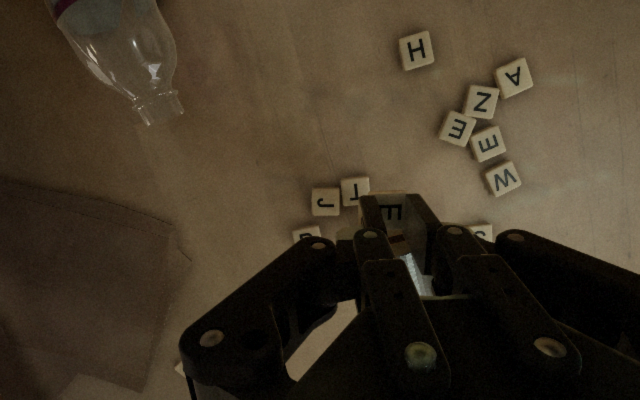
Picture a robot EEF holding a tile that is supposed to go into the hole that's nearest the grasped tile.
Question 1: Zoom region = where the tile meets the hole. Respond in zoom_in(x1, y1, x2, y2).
zoom_in(360, 180, 470, 290)
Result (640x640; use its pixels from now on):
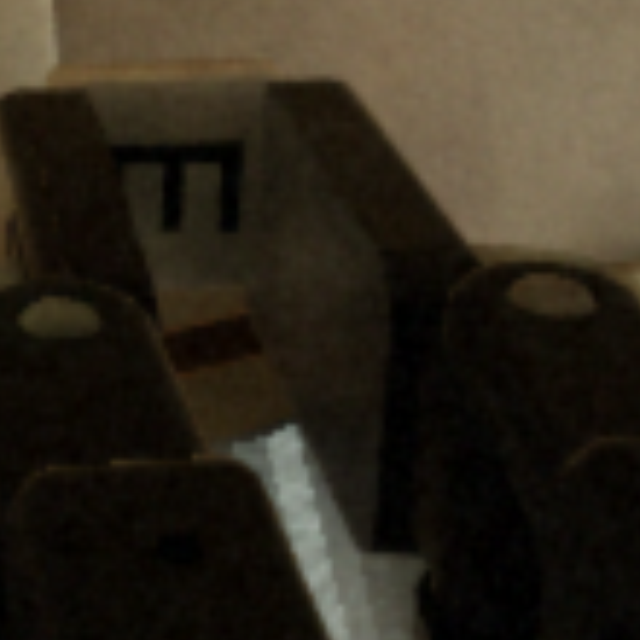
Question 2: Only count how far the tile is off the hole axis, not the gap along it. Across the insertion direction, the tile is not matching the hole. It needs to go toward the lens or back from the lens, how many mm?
Back from the lens, 10.5 mm.
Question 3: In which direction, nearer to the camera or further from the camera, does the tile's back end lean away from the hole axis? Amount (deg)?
Nearer, 7°
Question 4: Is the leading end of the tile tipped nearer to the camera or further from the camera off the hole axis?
Further
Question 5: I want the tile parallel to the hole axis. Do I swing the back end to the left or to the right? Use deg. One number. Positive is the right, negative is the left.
-15
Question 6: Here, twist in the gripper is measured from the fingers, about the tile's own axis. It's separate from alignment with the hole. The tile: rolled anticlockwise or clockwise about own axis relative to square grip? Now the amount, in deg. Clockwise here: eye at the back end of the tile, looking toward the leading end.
Clockwise, 2°
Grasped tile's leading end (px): (159, 283)
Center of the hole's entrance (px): (173, 353)
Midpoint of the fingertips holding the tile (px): (161, 191)
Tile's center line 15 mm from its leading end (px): (165, 114)
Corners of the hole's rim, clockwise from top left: (35, 368), (297, 299), (321, 337), (45, 408)
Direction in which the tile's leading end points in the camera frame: [0.04, 0.93, 0.36]
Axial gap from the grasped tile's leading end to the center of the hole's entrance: 10.6 mm
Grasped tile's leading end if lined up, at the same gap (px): (145, 244)
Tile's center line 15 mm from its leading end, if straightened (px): (115, 114)
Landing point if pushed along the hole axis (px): (189, 398)
